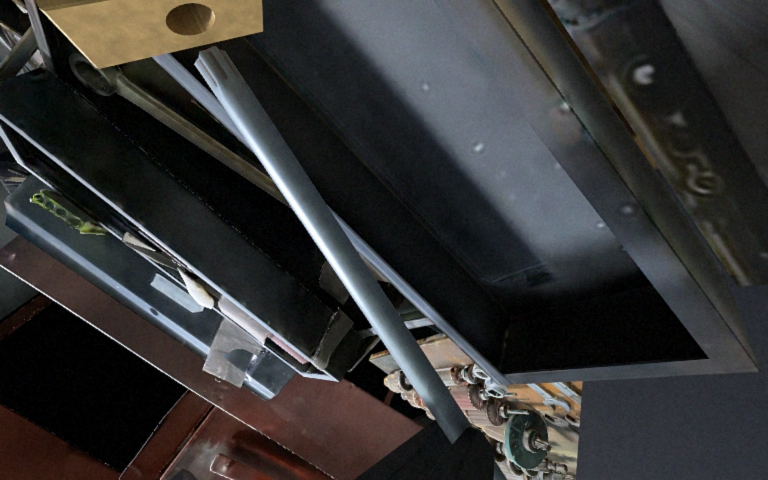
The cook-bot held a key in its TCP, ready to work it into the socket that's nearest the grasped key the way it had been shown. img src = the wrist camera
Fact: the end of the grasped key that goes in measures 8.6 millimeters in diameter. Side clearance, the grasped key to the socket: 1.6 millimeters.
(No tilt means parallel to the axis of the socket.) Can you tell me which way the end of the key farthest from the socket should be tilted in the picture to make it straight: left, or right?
Left

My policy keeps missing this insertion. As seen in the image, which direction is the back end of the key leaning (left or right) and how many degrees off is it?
Right, 9 degrees

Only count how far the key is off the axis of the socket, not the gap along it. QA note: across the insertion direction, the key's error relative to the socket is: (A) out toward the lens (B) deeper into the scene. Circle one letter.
B
